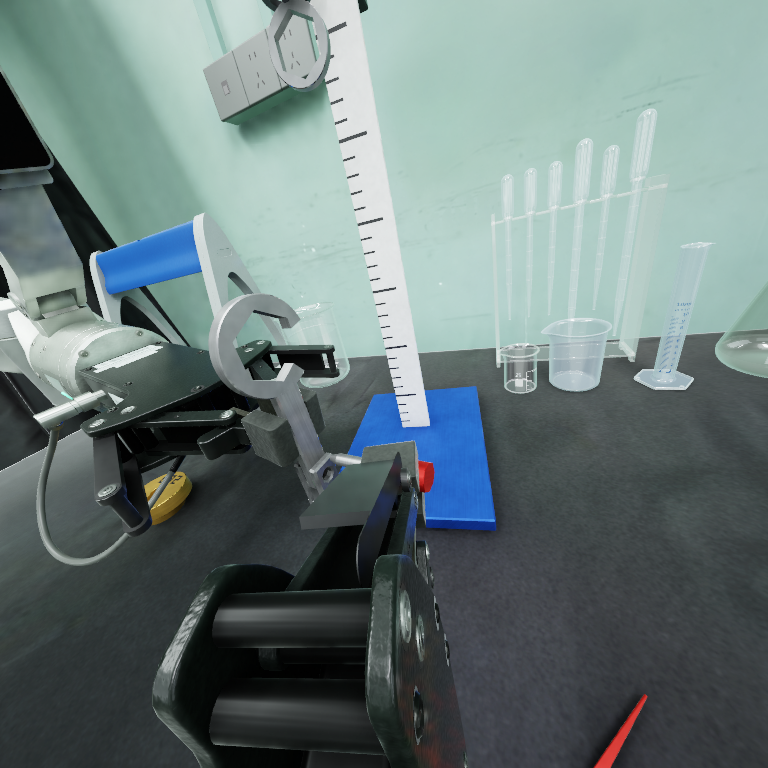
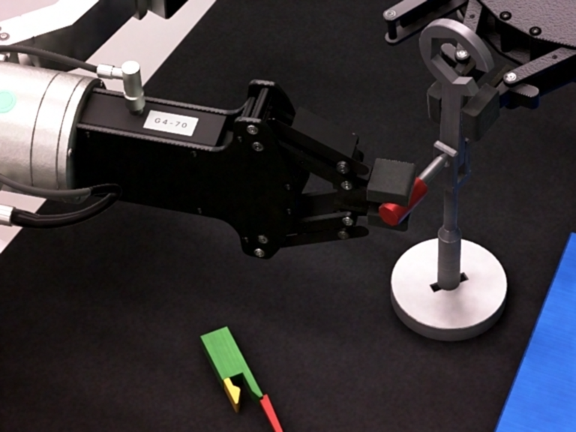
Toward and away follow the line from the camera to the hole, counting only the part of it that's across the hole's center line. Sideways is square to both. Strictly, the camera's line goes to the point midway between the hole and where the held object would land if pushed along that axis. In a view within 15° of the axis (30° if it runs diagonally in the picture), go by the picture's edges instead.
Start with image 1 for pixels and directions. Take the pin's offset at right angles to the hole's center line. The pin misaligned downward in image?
No
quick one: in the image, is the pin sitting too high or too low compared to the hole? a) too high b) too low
a
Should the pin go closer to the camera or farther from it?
Farther
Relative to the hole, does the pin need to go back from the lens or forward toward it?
Back from the lens, 4 mm.
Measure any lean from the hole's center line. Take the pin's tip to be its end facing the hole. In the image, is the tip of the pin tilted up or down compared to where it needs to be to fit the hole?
down
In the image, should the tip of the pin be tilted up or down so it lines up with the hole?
up
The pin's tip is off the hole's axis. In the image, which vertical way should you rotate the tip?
Up
